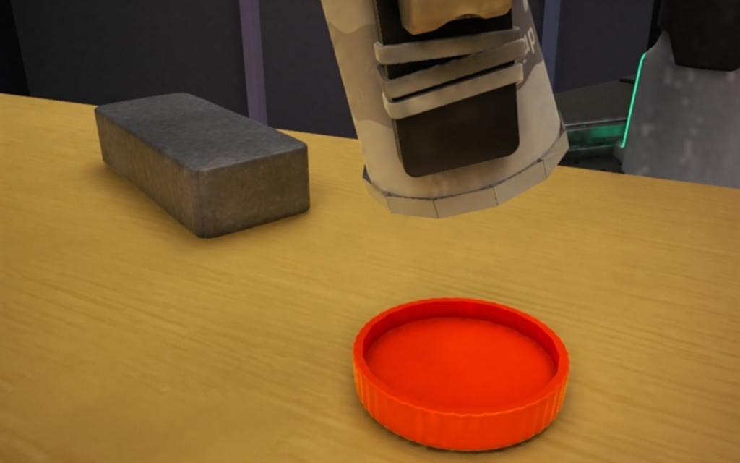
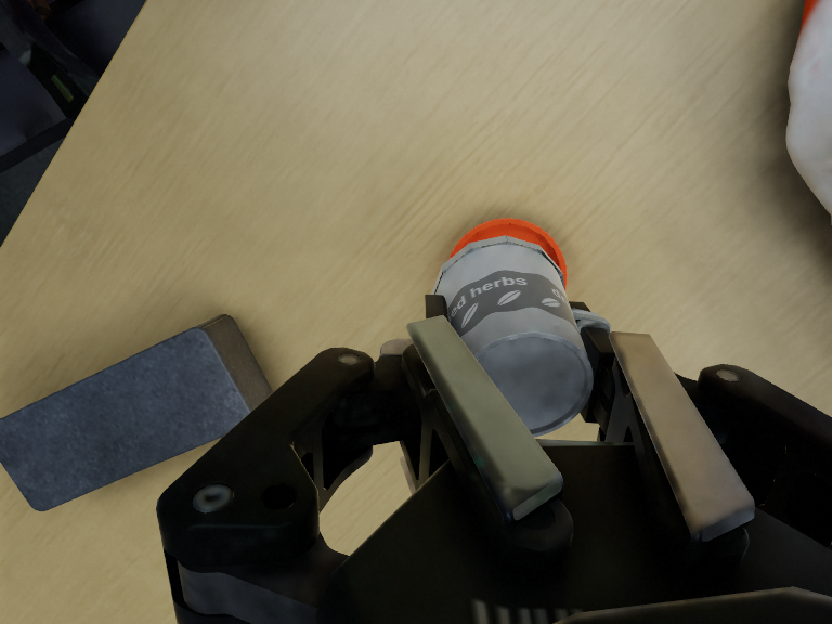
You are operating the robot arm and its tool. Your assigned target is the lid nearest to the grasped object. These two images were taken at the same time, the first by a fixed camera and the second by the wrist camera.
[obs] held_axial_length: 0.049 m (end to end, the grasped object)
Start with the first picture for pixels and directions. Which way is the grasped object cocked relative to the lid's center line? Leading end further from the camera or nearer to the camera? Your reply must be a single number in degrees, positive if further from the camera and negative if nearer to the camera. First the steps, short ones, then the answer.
If it were straight, the grasped object would be seen about 73° from end-on
It's seen about 61° from end-on
Its rear end leans 73 - 61 = 12° nearer to the camera, so its leading end points further from the camera
Answer: +12
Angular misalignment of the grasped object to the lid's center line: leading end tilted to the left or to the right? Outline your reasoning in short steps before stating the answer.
Leading end at (464, 158)
10 mm back along its center line: (453, 119)
If it were straight, that would be at (466, 114)
The difference has a component of 12.2 px to the left
At about 4.65 px/mm, that's 12.2 / 4.65 = 2.6 mm
Its rear end leans asin(2.6 / 10) = 15° that way, so its leading end points to the right
Answer: right
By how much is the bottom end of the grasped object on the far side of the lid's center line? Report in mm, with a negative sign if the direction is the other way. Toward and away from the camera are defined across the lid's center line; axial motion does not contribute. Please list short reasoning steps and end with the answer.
Leading end at (464, 158), lid at (459, 348)
Gap along the axis ≈ 45.7 mm
Pushed straight in, it lands at (457, 335)
Its miss has a component of 12.5 px further from the camera
Scale that way ≈ 2.17 px/mm
Offset = 12.5 / 2.17 = 5.8 mm
Answer: +5.8
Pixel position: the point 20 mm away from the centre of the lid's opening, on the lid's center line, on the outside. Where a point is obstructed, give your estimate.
(462, 273)
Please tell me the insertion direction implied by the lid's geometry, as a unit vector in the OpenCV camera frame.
[0.01, 0.92, 0.39]
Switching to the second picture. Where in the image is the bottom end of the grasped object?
(497, 296)
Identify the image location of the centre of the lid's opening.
(505, 279)
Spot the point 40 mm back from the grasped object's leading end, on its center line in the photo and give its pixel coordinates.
(518, 368)
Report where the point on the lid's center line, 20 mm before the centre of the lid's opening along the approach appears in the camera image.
(508, 287)
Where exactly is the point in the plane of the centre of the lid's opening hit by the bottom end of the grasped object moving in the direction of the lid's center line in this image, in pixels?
(492, 276)
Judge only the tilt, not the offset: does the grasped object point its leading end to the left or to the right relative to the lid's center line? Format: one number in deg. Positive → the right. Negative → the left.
-7
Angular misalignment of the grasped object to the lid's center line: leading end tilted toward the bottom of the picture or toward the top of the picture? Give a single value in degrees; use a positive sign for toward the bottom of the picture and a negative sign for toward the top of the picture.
-19
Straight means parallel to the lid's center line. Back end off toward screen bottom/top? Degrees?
Toward screen bottom, 19°
